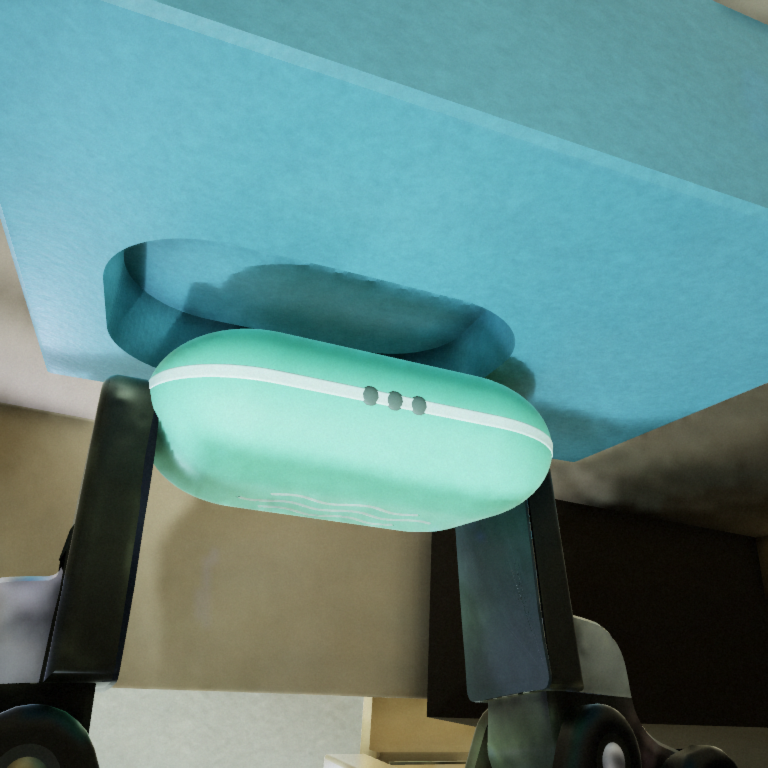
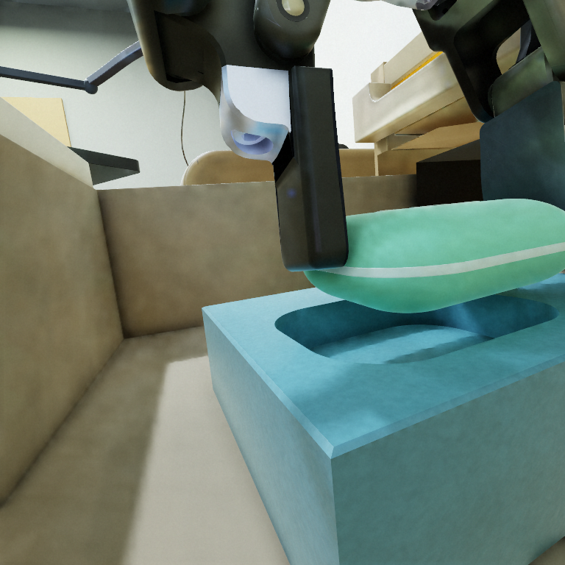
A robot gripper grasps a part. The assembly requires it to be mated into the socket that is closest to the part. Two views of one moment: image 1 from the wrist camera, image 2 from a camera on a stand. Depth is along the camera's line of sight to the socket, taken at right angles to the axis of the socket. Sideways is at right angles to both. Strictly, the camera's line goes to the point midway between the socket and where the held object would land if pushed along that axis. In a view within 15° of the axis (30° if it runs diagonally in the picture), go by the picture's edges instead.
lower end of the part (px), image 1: [351, 381]
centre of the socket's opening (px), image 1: [308, 345]
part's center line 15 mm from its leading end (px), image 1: [341, 470]
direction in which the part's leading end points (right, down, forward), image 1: [0.08, -0.93, 0.37]
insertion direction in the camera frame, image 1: [0.06, -0.92, 0.39]
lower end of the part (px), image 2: [428, 291]
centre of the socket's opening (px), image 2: [403, 312]
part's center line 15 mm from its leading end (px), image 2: [427, 232]
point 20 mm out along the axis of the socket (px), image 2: [399, 233]
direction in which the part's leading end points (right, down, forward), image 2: [0.10, 0.98, 0.18]
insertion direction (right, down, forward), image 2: [0.10, 0.98, 0.15]
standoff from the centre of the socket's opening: 4.4 mm
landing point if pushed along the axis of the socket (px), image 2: [428, 307]
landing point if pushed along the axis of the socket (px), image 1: [353, 356]

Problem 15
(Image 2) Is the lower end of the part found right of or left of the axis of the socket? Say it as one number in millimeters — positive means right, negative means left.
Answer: 6.1

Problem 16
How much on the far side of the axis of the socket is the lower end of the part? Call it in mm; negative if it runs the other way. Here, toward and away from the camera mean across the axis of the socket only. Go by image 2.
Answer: 5.0

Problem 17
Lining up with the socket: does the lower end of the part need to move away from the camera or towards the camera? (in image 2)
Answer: towards

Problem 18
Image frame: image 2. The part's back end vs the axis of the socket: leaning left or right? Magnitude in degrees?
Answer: 1° right

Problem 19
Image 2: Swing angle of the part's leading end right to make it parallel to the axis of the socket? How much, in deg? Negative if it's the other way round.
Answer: 1

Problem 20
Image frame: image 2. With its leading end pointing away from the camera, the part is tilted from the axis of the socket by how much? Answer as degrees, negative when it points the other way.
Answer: 2
